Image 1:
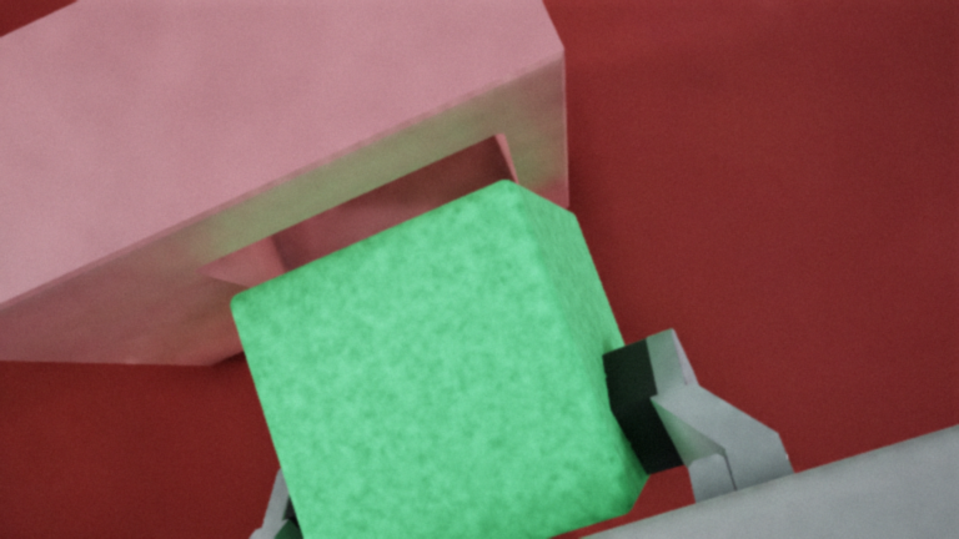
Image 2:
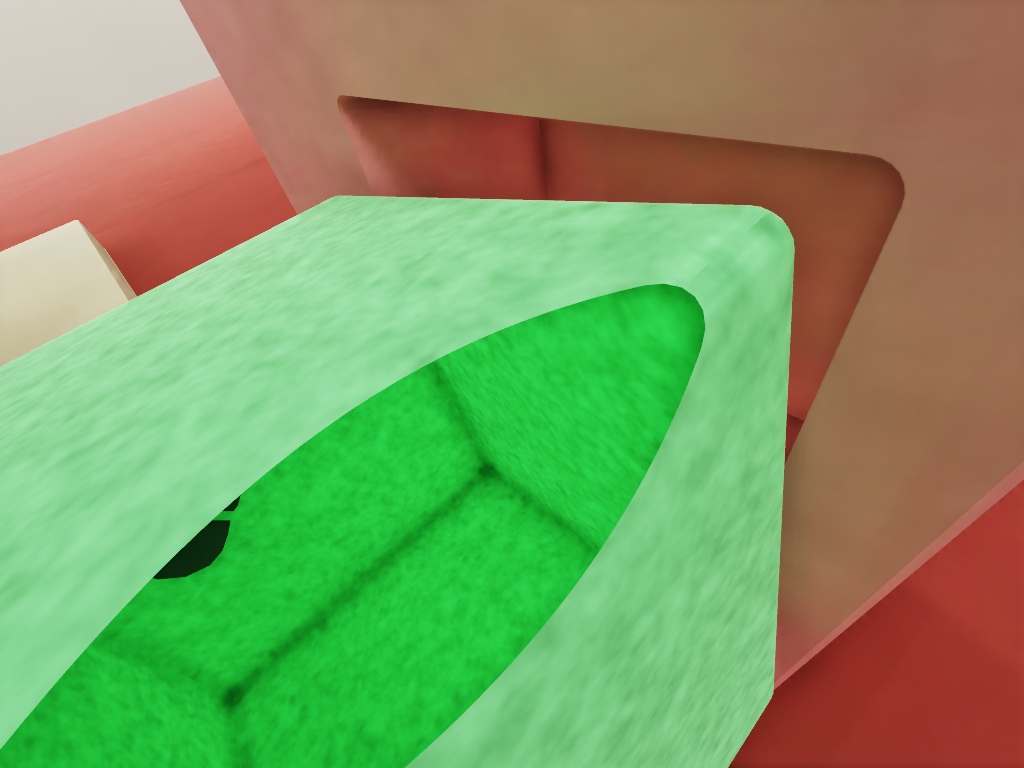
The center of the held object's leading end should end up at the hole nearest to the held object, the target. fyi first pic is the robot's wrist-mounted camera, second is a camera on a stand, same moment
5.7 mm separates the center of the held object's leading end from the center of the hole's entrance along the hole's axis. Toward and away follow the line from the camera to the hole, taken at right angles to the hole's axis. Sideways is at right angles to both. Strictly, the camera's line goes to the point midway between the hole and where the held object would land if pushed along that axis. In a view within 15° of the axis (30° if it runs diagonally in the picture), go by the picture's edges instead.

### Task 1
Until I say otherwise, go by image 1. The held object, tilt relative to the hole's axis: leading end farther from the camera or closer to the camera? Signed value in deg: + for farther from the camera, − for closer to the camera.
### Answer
-1

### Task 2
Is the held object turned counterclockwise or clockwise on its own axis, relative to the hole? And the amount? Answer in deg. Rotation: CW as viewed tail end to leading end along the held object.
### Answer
12° counterclockwise

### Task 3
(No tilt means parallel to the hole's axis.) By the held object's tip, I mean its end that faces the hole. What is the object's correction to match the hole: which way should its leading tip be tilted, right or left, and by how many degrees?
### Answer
Left, 3 degrees

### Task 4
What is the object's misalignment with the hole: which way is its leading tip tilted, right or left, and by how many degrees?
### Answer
Right, 3 degrees

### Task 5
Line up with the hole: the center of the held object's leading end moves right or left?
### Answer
Left

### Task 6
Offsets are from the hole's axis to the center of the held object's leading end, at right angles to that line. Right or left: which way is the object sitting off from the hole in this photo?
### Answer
right

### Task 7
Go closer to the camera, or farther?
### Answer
Closer.
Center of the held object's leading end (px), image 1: [418, 248]
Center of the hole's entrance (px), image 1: [382, 230]
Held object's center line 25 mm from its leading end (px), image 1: [459, 365]
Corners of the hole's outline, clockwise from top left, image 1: [190, 271], [503, 131], [523, 200], [297, 300]
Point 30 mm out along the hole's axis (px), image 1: [440, 369]
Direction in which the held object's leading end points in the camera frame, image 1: [-0.34, -0.93, 0.14]
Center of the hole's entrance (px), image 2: [543, 360]
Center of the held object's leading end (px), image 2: [545, 420]
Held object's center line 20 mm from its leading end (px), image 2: [413, 536]
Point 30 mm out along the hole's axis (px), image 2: [349, 532]
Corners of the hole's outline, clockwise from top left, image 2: [332, 94], [922, 160], [726, 592], [459, 404]
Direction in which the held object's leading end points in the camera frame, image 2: [0.73, -0.59, 0.36]
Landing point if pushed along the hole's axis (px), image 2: [574, 392]
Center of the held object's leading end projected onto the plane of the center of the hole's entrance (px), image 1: [407, 223]

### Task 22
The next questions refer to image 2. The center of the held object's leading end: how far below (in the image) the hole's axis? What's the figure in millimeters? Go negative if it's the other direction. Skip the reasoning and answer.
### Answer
+5.7
